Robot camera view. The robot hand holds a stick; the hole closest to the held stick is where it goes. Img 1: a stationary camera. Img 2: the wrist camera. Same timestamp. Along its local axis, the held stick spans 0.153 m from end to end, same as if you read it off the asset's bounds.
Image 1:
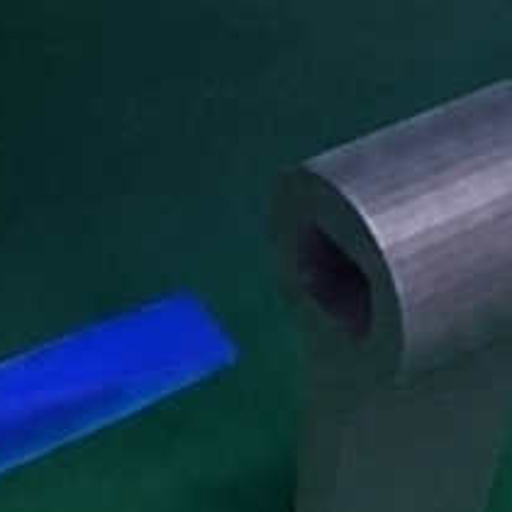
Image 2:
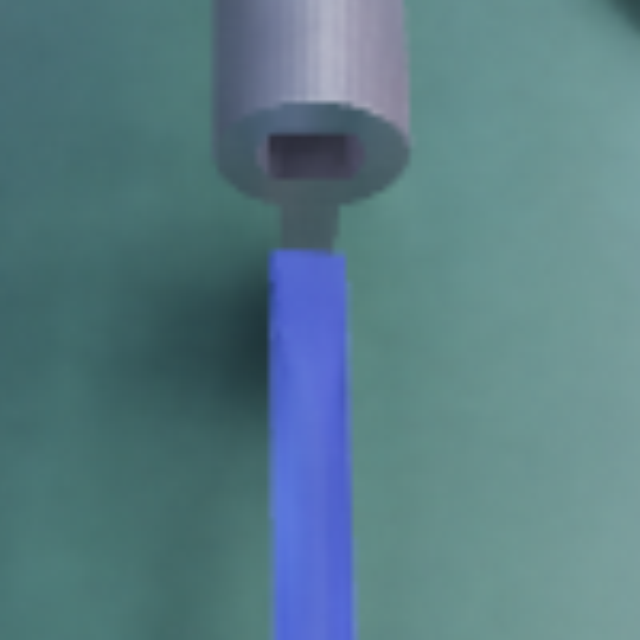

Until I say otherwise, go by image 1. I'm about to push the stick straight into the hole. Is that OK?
Yes. It's lined up and straight, so guide it straight in.

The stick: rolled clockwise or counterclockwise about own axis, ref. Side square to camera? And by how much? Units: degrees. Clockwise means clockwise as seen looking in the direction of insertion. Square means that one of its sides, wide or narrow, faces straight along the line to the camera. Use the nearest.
counterclockwise, 33°

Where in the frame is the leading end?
[214, 324]

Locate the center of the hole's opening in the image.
[333, 280]

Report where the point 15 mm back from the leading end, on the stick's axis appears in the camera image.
[72, 387]

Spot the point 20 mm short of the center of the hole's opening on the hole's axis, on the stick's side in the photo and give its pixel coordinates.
[154, 360]

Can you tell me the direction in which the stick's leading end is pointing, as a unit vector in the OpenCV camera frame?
[0.78, -0.44, 0.45]

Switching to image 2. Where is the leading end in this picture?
[308, 253]

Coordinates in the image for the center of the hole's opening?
[311, 156]

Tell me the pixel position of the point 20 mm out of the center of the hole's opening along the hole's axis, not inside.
[314, 309]

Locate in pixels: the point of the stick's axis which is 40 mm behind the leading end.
[314, 588]

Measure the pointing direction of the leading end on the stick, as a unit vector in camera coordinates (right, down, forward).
[0.00, -0.91, 0.42]

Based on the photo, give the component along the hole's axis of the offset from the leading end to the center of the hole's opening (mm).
13.1 mm

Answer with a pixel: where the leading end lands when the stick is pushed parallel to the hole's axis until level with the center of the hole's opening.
[306, 154]

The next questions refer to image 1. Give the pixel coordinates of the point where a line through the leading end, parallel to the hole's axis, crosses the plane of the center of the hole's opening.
[330, 273]
